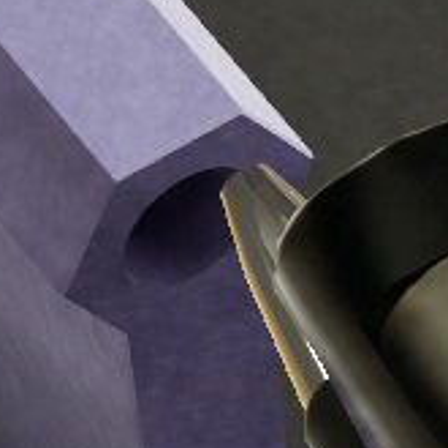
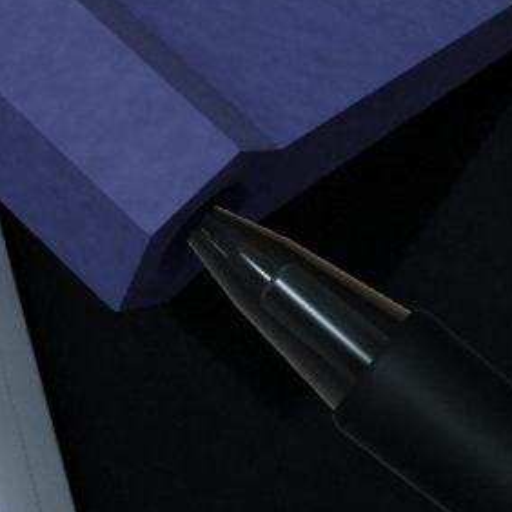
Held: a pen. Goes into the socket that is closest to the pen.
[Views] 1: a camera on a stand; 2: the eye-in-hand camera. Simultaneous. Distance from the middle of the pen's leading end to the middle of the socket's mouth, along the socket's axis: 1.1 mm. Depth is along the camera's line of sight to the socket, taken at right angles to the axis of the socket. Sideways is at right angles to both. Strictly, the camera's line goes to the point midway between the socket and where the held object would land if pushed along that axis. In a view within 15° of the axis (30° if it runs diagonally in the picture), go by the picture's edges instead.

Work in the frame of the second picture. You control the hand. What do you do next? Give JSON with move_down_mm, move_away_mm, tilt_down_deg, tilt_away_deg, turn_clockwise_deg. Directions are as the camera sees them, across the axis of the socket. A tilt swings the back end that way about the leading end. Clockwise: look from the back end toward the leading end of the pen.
{"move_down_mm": 0.3, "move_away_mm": 4.9, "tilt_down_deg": 5, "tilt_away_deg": -9, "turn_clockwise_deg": 0}
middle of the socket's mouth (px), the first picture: [189, 227]
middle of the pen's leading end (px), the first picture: [244, 181]
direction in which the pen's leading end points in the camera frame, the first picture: [-0.52, -0.77, 0.38]
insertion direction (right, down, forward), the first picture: [-0.57, -0.65, 0.50]
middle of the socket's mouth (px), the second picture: [203, 229]
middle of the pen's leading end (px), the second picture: [202, 223]
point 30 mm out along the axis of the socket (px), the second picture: [480, 489]
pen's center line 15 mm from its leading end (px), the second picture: [353, 343]
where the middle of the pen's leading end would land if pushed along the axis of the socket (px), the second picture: [192, 215]
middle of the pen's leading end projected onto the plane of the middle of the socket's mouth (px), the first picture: [235, 171]
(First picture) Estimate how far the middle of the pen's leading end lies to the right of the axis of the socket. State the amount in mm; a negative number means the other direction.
4.6
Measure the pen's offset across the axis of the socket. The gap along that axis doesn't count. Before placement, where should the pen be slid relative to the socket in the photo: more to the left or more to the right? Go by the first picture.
It should be slid more to the left.
